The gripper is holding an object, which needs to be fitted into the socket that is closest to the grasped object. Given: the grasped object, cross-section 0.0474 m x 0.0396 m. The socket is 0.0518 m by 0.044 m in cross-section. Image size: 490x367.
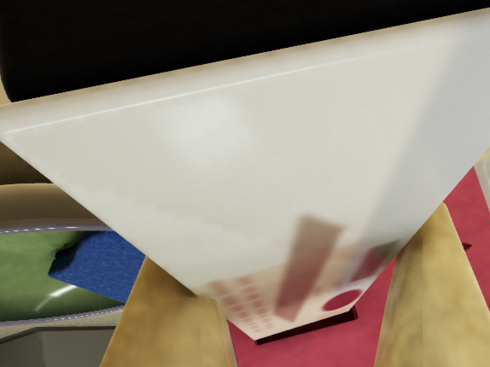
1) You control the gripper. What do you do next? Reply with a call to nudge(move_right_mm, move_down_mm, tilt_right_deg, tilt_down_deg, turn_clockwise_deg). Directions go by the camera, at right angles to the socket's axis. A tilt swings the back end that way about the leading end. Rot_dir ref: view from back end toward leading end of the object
nudge(3.0, 0.1, -1, 3, 3)

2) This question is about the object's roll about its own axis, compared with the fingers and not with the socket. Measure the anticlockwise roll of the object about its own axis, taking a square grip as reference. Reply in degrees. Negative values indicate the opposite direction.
18

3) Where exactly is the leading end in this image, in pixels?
(290, 287)

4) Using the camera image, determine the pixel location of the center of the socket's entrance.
(296, 288)

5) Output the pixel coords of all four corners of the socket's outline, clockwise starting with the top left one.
(235, 259), (335, 235), (358, 318), (255, 346)

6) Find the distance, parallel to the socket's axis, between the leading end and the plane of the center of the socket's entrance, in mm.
Hard to tell when looking along the axis: about 0 to 8 mm. A look from the side would help.

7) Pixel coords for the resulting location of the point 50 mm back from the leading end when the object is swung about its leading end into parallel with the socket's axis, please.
(286, 262)

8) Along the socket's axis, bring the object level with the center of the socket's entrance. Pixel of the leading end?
(290, 288)

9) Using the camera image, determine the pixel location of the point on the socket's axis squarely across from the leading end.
(296, 287)
